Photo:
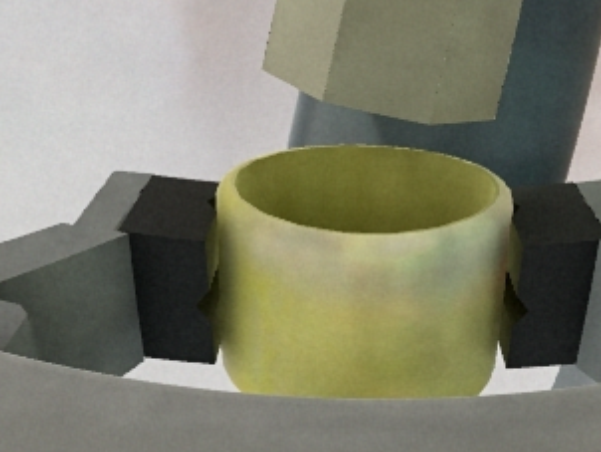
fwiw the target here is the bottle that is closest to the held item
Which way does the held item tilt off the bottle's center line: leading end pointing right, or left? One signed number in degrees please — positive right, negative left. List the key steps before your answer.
Leading end at (365, 182)
20 mm back along its center line: (360, 327)
If it were straight, that would be at (330, 323)
The difference has a component of 30.0 px right
At about 8.25 px/mm, that's 30.0 / 8.25 = 3.6 mm
Its tail end leans asin(3.6 / 20) = 10° that way, so its leading end points left
=> -10
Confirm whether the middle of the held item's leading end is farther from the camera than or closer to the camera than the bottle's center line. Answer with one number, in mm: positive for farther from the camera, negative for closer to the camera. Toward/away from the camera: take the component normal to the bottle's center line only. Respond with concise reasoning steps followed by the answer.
Leading end at (365, 182), bottle at (379, 87)
Gap along the axis ≈ 10.9 mm
Pushed straight on, it lands at (385, 95)
Its miss has a component of 6.6 px closer to the camera
Scale that way ≈ 1.83 px/mm
Offset = 6.6 / 1.83 = 3.6 mm
=> -3.6
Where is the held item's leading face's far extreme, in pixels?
(373, 142)
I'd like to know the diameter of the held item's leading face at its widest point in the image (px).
297 px
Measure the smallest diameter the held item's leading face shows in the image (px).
99 px
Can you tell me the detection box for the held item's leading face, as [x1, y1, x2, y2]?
[216, 141, 512, 241]
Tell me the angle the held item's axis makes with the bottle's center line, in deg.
10 degrees
